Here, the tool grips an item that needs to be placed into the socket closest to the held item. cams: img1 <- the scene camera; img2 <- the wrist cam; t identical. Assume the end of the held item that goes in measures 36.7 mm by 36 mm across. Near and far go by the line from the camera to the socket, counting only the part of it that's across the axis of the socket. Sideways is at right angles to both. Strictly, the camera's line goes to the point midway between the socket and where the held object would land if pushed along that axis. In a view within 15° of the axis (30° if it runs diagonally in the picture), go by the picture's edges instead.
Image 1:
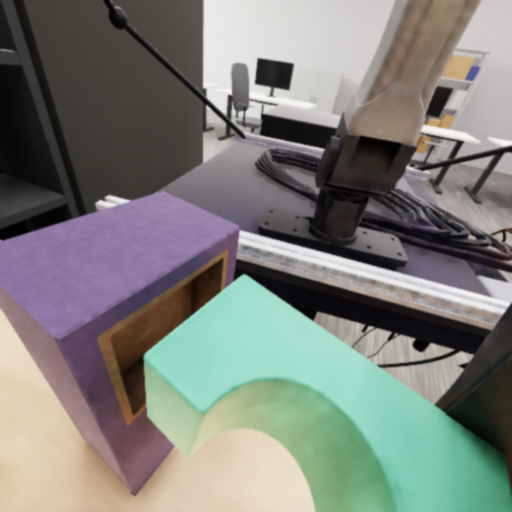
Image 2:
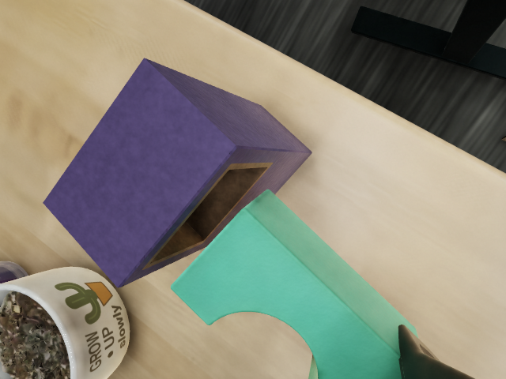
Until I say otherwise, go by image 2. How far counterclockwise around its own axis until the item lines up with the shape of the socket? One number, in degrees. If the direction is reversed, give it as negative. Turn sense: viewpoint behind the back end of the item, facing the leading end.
-1

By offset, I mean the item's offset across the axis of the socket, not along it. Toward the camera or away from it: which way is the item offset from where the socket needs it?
Toward

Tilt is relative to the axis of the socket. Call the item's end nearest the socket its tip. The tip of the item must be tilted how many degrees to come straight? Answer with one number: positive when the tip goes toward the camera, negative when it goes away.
-7°

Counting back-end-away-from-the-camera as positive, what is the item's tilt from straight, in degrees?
7 degrees

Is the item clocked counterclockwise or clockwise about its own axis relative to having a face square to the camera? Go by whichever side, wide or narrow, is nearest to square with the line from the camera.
counterclockwise

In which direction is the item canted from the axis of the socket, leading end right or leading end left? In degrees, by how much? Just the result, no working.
1° left
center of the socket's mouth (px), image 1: x=180, y=333
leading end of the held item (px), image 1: x=195, y=342
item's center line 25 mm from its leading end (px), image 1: x=262, y=399
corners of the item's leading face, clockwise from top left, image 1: x=140, y=355, x=244, y=272, x=224, y=335, x=145, y=415
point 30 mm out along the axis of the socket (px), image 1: x=255, y=388
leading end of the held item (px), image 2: x=222, y=233
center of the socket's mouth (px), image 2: x=214, y=210
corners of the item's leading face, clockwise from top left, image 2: x=243, y=207, x=268, y=187, x=207, y=252, x=168, y=287
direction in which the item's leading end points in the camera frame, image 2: [-0.72, -0.69, 0.06]
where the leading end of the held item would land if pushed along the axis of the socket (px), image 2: x=205, y=216
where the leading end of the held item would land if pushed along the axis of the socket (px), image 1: x=175, y=327
